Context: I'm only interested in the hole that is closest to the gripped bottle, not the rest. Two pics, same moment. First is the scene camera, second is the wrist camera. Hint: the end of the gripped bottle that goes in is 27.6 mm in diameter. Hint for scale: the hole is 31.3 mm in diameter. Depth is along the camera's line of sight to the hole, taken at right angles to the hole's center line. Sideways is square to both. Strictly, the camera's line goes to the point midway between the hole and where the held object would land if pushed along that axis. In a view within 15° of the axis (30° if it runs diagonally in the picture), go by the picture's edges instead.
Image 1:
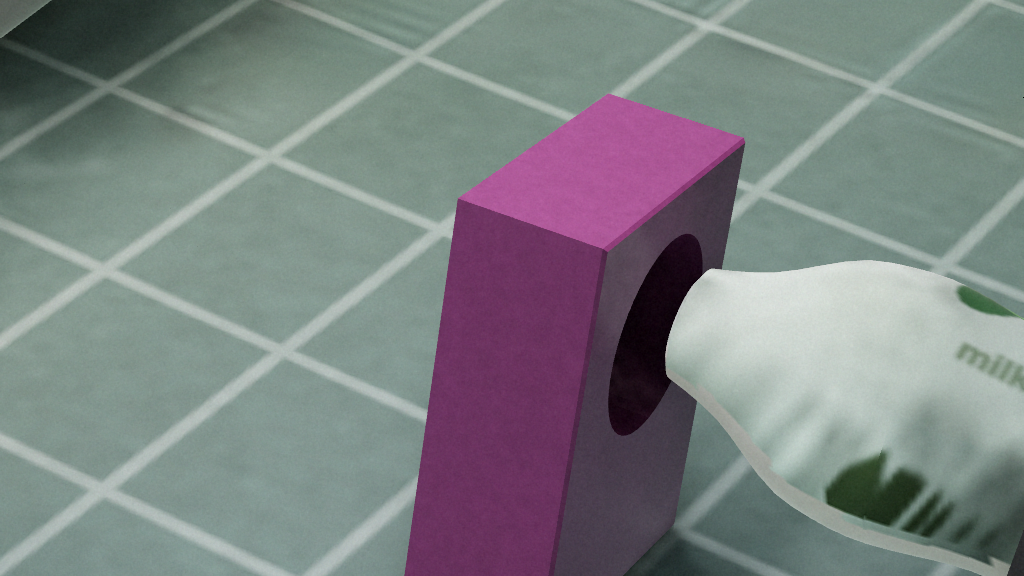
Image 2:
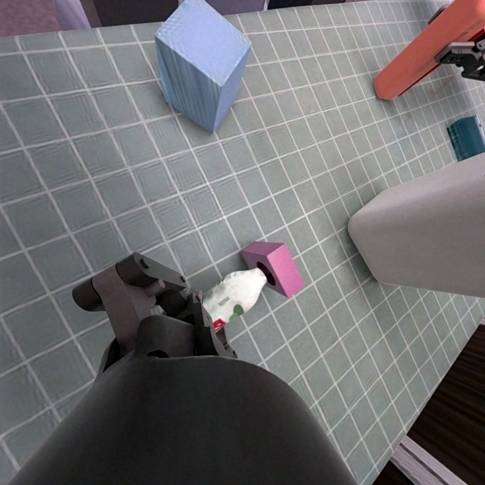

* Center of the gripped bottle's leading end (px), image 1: (687, 321)
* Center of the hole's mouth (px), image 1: (656, 335)
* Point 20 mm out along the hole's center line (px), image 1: (780, 379)
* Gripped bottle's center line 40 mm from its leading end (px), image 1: (943, 426)
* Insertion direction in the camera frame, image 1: [-0.88, -0.31, 0.35]
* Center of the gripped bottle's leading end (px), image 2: (262, 274)
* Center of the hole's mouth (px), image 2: (265, 273)
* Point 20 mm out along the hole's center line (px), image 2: (251, 284)
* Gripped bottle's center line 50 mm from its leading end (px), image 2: (220, 304)
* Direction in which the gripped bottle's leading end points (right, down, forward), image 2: [0.82, -0.53, 0.23]
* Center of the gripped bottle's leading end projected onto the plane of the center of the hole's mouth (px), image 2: (266, 271)
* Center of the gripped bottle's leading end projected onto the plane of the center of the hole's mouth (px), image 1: (649, 308)

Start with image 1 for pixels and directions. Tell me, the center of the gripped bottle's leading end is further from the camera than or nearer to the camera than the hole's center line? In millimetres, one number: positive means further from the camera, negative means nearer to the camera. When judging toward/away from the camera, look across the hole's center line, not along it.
-7.5

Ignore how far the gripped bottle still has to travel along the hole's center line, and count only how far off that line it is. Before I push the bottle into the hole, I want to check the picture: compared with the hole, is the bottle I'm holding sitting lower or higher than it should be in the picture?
higher

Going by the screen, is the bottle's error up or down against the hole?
The error is up on the screen.

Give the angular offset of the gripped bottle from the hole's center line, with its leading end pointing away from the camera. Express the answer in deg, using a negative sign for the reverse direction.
-3

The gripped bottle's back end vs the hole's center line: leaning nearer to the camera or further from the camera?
Further

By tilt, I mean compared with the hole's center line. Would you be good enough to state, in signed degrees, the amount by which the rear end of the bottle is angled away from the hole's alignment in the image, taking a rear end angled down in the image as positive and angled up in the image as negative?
+3°

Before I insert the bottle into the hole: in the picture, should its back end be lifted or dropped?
Lifted

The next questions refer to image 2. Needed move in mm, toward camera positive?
-8.0 mm
